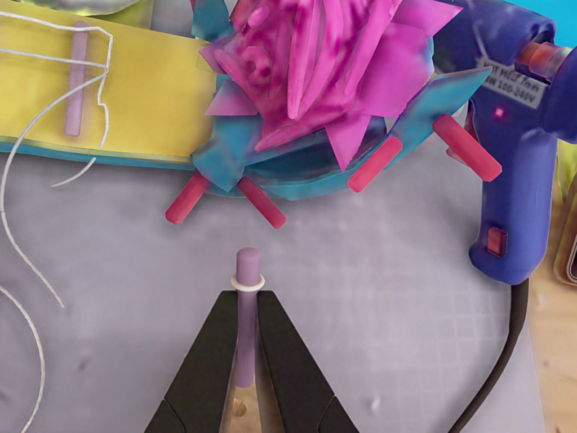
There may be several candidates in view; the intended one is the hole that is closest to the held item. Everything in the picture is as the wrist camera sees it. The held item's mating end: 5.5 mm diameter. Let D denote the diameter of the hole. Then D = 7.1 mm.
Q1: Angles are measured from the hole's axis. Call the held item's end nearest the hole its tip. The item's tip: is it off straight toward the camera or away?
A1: Away, by 12°.
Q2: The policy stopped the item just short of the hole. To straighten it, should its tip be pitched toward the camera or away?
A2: Its tip should be pitched toward the camera.
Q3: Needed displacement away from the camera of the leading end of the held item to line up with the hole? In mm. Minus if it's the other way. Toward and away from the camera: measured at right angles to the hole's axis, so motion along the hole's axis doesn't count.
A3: +0.3
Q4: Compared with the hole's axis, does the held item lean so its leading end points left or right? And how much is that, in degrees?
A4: right, 14 degrees
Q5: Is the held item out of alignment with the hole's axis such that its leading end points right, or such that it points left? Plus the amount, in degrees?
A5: right, 14 degrees
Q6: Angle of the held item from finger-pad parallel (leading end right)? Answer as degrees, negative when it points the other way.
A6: 0
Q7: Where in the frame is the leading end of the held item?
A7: (243, 382)
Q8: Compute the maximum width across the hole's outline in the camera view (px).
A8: 27 px
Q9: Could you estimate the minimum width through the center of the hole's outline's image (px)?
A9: 17 px
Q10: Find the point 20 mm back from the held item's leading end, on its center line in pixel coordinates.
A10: (245, 321)
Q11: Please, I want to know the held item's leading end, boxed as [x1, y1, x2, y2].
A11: [232, 374, 253, 390]
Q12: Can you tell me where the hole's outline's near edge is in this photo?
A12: (230, 415)
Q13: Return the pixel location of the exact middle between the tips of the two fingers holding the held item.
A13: (243, 304)
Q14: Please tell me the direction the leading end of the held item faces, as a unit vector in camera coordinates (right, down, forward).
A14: [-0.07, 0.89, 0.44]
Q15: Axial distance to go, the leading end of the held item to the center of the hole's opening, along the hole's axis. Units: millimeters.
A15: 8.4 mm
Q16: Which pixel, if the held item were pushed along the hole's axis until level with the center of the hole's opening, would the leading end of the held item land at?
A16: (233, 407)
